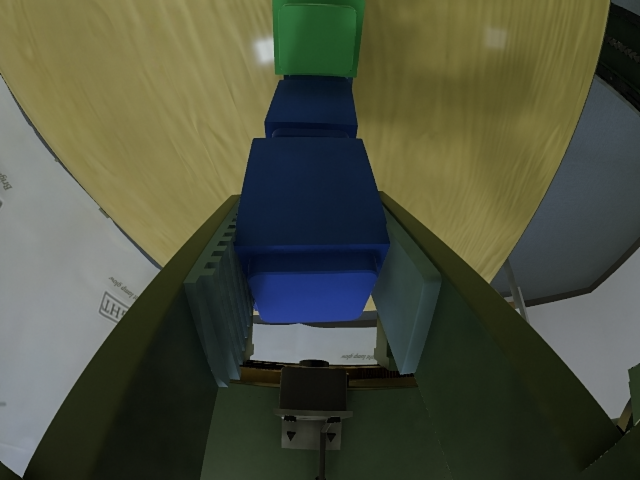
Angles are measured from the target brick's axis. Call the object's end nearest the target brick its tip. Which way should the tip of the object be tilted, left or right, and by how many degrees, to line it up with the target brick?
Right, 4 degrees
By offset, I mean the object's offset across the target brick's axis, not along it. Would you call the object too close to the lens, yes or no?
Yes
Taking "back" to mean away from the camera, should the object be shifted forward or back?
back
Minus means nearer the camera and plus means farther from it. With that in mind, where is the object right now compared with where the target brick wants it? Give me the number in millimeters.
-3.9 mm
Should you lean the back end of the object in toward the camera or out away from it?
away
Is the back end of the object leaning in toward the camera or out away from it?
toward
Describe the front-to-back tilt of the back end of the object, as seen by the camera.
Leaning toward the camera
